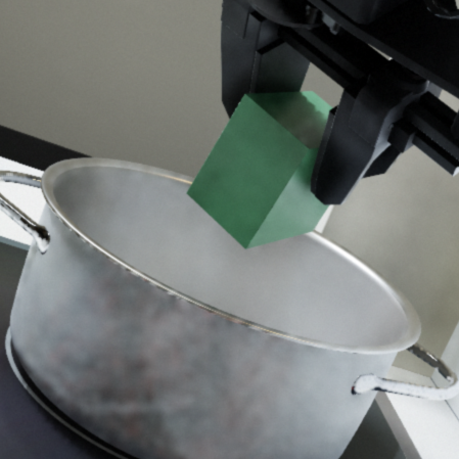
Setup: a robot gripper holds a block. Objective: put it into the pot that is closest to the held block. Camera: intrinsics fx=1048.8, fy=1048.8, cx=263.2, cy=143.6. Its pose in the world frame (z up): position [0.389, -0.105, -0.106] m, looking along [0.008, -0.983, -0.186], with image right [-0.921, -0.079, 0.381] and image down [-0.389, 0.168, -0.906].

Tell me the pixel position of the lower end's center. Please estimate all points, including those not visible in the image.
[251, 213]
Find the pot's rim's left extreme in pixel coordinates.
[60, 169]
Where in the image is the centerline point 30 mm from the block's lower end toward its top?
[300, 135]
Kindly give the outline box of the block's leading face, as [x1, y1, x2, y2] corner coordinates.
[185, 181, 312, 249]
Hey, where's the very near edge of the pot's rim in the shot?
[209, 304]
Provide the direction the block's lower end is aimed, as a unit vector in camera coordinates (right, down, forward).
[-0.49, 0.79, 0.37]
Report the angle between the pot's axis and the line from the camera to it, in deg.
73.7°
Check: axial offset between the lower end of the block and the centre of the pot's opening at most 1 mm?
no
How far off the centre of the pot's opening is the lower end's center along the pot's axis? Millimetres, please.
8.5 mm
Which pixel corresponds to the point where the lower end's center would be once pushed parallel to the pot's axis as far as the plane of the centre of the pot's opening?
[240, 237]
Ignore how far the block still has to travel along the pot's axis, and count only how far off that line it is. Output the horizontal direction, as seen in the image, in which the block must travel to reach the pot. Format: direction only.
left
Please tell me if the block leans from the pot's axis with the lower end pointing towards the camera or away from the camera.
away
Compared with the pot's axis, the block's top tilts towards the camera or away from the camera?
towards
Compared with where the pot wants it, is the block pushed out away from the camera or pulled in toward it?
Pushed out
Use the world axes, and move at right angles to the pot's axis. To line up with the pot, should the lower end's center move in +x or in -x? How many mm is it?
+x, 0.8 mm
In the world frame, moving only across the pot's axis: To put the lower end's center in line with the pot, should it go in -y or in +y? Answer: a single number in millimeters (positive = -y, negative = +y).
-8.4
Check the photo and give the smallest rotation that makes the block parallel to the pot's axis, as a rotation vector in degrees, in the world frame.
[11, 8, 0]
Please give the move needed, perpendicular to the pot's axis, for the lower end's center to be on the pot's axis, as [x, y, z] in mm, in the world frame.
[0.8, 8.4, 0.0]
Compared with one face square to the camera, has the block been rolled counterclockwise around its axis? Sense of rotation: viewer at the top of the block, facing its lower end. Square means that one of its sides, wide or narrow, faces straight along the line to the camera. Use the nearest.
no
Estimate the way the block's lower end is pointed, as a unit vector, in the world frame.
[0.14, -0.19, -0.97]
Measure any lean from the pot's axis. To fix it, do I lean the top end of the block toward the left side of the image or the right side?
Left side
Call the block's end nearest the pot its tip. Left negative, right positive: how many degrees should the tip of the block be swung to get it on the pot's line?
8.2°
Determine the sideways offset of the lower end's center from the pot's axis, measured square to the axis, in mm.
8.5 mm
